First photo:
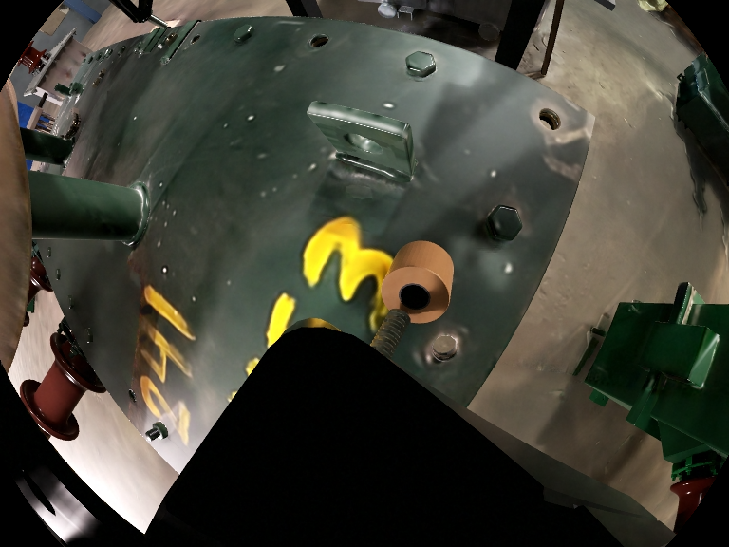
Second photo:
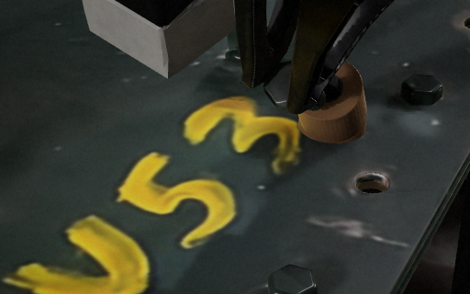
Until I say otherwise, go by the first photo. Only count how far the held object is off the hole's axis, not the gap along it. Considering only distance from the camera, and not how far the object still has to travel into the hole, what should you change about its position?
Move it closer to the camera

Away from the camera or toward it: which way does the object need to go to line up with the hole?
toward

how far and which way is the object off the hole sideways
2.8 mm left

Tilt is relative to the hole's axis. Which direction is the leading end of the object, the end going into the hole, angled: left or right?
right

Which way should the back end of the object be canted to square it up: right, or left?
It should be canted right.

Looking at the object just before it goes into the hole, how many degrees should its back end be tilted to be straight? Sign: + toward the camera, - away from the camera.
+18.5°
